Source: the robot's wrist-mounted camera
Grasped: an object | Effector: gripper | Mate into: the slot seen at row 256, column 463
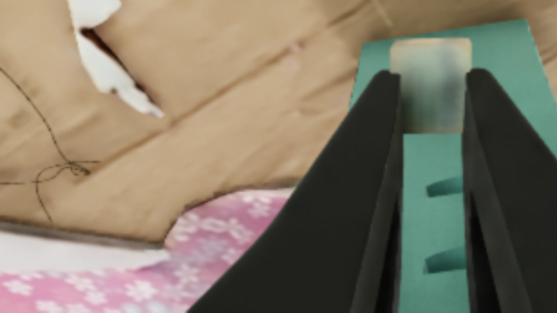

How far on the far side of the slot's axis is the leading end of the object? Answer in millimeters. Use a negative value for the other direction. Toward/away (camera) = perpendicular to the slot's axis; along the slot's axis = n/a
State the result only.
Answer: -9.7
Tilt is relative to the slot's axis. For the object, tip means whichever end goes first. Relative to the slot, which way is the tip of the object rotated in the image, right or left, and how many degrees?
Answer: Left, 8 degrees
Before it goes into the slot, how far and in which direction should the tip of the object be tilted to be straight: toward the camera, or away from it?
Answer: 12° toward the camera
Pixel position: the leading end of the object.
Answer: [430, 130]
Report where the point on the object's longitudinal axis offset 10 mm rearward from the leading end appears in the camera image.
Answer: [430, 76]
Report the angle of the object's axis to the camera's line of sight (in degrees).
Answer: 42
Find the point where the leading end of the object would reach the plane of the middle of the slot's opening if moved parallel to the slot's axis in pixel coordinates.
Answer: [466, 307]
